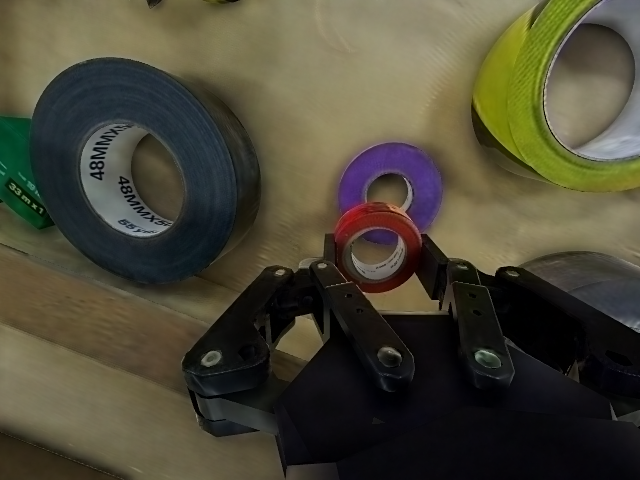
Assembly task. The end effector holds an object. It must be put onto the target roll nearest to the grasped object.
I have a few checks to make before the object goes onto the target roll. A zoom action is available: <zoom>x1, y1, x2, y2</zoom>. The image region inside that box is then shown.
<zoom>210, 70, 480, 340</zoom>
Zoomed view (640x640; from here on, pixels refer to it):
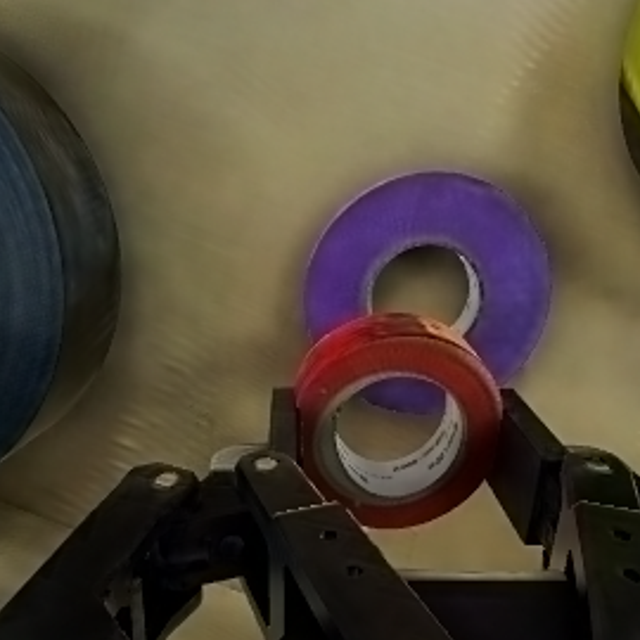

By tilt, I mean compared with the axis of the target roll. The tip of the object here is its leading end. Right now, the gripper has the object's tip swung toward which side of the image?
Left

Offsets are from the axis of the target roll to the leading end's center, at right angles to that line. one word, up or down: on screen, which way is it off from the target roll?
down

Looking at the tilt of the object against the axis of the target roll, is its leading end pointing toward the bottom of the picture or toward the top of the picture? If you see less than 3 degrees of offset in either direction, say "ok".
Up

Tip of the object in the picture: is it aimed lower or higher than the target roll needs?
higher

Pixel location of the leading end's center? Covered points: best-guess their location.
(386, 408)

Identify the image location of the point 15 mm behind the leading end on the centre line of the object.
(396, 435)

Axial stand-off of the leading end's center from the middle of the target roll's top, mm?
Can't tell exactly when looking along the axis: roughly 25 to 47 mm. A look from the side would settle it.

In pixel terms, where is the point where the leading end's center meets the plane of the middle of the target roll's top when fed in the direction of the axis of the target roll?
(380, 368)

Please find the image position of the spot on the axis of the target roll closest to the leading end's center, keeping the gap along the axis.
(442, 327)

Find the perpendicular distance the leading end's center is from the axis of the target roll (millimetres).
24.9 mm
